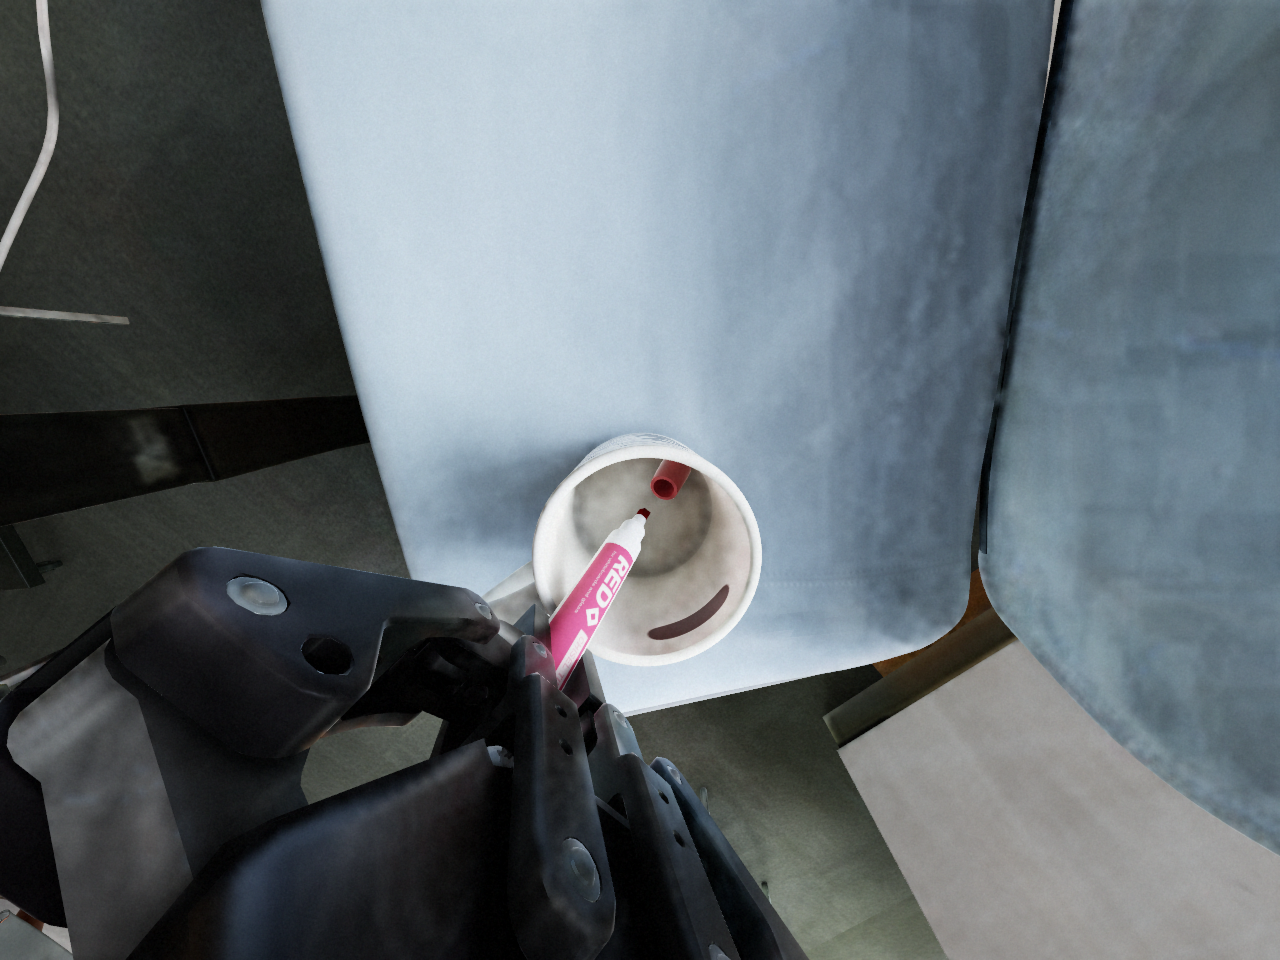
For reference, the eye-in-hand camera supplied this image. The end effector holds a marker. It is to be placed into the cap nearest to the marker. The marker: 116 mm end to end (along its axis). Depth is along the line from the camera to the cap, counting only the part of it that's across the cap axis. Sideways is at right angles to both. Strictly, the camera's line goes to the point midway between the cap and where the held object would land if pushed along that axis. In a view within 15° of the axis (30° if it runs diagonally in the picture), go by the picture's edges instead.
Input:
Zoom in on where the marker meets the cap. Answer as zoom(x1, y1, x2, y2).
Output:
zoom(600, 440, 730, 570)
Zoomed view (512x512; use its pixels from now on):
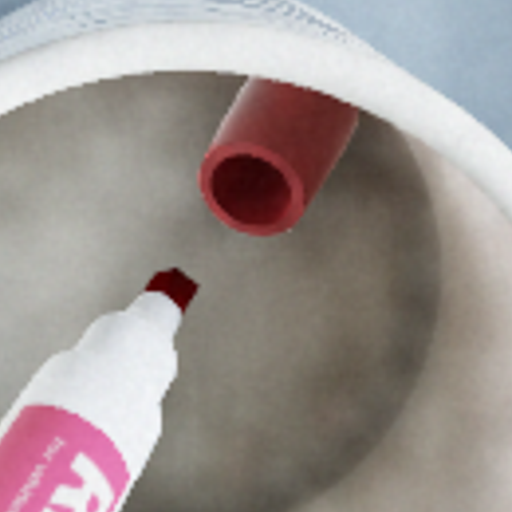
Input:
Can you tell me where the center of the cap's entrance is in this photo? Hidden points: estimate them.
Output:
(250, 190)
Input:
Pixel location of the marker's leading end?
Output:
(182, 278)
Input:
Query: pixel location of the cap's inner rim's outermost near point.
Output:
(268, 161)
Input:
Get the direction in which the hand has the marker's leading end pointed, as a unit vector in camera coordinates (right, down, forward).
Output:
[0.39, -0.54, 0.75]
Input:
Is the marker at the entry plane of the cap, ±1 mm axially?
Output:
No
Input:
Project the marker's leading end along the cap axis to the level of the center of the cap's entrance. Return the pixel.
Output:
(245, 173)
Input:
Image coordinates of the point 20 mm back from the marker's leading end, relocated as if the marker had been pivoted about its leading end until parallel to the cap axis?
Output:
(123, 377)
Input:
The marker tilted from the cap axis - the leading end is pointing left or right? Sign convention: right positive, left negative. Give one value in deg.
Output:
1
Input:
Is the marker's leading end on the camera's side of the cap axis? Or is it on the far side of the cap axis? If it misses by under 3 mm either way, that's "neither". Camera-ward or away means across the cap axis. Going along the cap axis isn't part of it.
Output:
neither
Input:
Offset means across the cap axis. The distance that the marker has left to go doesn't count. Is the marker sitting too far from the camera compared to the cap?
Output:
No
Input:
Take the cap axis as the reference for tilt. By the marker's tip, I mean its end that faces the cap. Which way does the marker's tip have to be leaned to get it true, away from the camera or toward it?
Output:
Away
